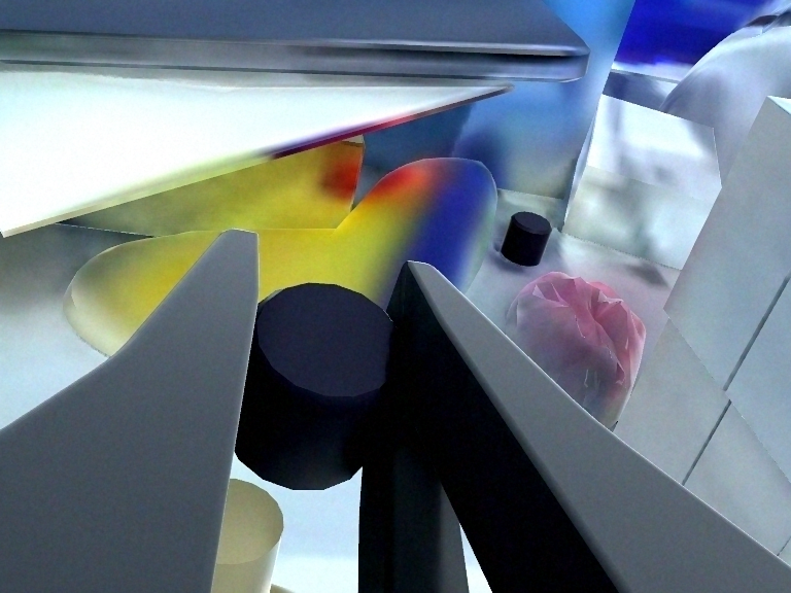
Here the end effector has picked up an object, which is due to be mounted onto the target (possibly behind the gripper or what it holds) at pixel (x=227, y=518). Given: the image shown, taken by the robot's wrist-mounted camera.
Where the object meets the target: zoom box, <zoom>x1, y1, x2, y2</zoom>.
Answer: <zoom>90, 153, 530, 593</zoom>
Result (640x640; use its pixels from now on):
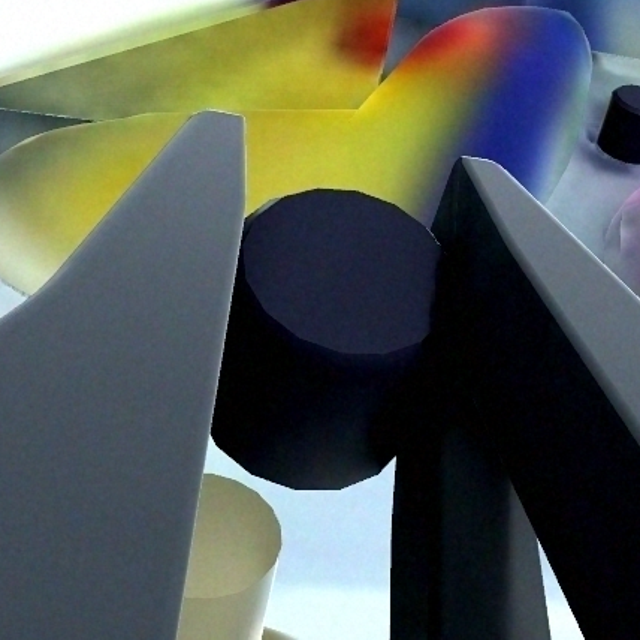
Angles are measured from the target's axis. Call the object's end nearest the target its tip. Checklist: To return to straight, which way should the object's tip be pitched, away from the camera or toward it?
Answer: The tip should be pitched 13° toward the camera.
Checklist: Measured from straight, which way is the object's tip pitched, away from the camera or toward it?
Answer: The tip is pitched 13° away from the camera.
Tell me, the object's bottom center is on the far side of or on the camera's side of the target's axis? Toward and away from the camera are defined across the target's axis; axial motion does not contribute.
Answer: far side
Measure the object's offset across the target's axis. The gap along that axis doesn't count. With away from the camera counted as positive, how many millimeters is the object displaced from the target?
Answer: 3.6 mm
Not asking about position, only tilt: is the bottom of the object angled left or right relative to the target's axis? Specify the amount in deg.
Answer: left, 4°
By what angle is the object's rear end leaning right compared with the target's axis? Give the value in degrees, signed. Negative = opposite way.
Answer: 4
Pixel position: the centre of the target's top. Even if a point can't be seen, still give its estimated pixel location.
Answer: (200, 532)
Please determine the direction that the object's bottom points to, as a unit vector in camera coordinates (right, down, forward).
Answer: [-0.27, 0.67, 0.69]
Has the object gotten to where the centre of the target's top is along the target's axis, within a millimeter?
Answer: no
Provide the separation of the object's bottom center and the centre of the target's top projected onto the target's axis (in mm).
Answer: 10.7 mm
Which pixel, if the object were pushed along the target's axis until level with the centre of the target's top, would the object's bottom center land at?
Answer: (280, 507)
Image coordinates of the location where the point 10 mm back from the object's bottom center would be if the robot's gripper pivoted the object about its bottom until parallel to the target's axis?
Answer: (330, 282)
